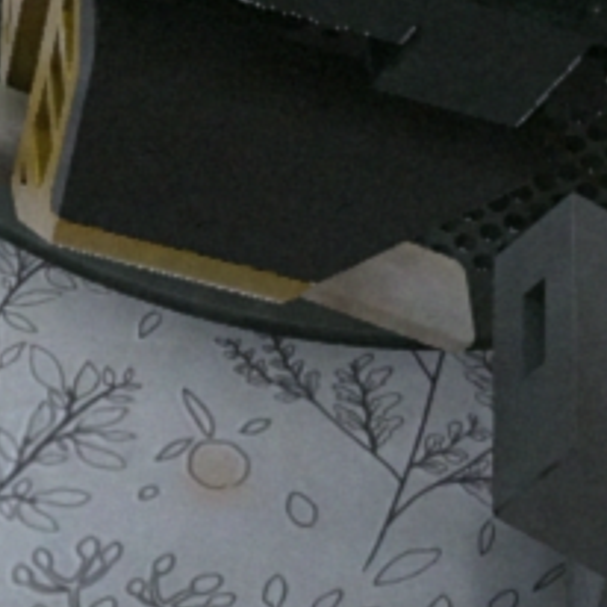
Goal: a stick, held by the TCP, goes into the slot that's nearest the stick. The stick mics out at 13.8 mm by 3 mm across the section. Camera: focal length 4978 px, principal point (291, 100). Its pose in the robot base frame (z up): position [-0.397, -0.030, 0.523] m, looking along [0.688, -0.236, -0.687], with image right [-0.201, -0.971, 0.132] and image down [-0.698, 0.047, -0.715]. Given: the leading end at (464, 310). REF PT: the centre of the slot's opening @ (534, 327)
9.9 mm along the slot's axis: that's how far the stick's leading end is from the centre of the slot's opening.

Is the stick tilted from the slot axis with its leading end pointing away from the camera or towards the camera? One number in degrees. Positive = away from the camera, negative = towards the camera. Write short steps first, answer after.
If it were straight, the stick would be seen about 63° from end-on
It's seen about 55° from end-on
Its back end leans 63 - 55 = 8° towards the camera, so its leading end points away from the camera
=> 8

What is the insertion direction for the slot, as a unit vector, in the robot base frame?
[-0.20, -0.84, -0.50]

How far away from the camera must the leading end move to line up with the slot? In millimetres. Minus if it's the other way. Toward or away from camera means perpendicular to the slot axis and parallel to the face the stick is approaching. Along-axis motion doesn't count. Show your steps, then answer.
Leading end at (464, 310), slot at (534, 327)
Gap along the axis ≈ 9.9 mm
Pushed straight in, it lands at (521, 342)
Its miss has a component of 3.5 px away from the camera
Scale that way ≈ 3.47 px/mm
Offset = 3.5 / 3.47 = 1.0 mm
=> -1.0

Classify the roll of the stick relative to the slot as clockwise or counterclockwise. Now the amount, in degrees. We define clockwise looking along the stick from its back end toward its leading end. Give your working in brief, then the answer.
Across its leading end, its midline runs from (458, 268) to (470, 352)
Matched to the slot, that would run from (457, 269) to (471, 351)
So it's rolled about 2° clockwise
=> Clockwise, 2 deg

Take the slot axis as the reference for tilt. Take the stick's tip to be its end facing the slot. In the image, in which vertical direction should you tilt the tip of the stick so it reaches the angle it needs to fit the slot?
Down

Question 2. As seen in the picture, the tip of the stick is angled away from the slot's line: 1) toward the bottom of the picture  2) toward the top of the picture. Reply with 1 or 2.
2

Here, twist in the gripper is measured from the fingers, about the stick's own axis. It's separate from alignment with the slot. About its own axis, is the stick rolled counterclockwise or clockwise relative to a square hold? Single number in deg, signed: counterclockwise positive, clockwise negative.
-1

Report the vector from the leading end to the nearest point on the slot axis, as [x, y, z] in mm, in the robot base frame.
[0.5, -1.5, 2.3]
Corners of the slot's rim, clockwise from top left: (522, 294), (546, 275), (546, 361), (522, 380)
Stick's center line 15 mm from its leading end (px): (377, 277)
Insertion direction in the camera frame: [0.79, 0.46, 0.41]
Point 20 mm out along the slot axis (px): (417, 261)
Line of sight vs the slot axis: 62 deg
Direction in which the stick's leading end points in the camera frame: [0.78, 0.31, 0.54]
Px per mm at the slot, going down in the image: 7.5
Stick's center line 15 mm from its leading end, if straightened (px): (375, 260)
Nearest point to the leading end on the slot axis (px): (477, 295)
